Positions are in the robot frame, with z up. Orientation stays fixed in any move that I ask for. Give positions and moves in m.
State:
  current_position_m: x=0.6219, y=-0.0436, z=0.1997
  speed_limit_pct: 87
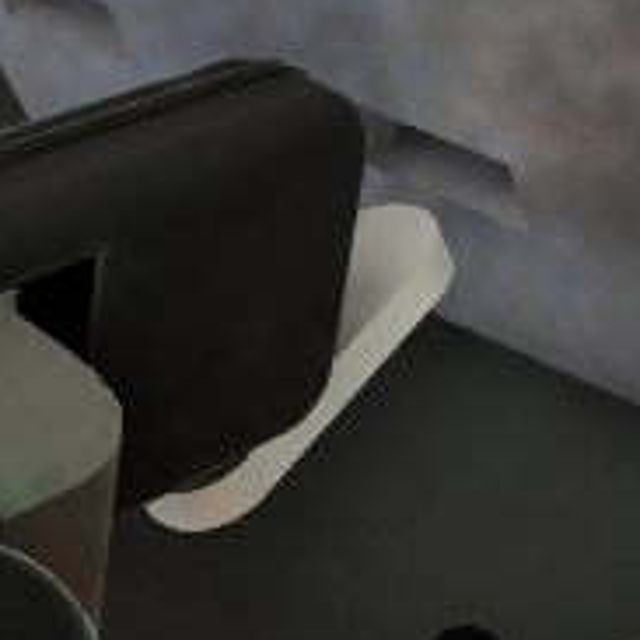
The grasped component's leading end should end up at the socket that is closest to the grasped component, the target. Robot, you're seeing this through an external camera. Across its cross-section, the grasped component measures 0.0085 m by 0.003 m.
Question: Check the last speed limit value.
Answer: 87%
